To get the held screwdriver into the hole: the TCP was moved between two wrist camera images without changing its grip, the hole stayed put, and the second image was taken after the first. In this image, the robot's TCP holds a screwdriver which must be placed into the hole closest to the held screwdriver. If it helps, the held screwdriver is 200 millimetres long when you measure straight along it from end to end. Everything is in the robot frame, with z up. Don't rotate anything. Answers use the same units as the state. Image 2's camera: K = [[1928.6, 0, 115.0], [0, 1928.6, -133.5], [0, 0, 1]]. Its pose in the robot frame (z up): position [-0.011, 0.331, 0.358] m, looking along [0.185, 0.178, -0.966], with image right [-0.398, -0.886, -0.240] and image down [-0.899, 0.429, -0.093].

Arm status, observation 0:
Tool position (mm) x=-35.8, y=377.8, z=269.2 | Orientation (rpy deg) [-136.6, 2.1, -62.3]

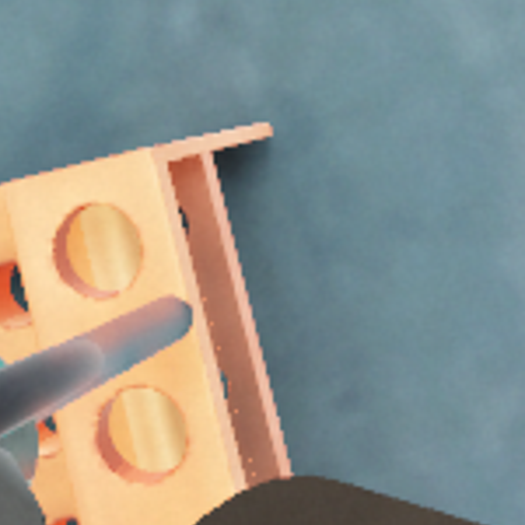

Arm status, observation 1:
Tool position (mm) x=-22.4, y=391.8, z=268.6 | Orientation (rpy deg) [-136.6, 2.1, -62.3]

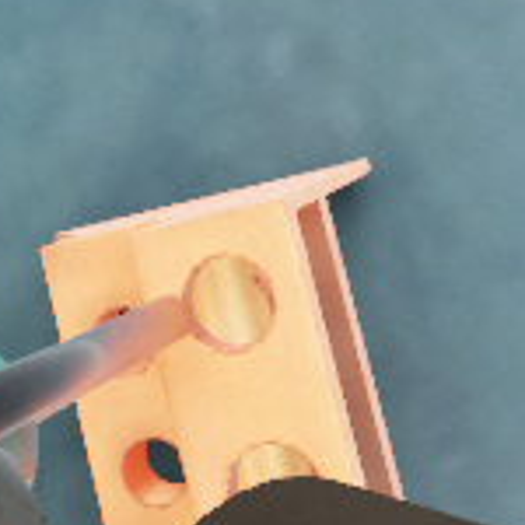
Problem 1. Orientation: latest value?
[-136.6, 2.1, -62.3]
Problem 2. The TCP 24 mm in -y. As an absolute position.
x=-22.4, y=367.8, z=268.6
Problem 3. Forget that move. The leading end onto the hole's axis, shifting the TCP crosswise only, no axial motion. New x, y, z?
x=-24.1, y=388.3, z=268.6
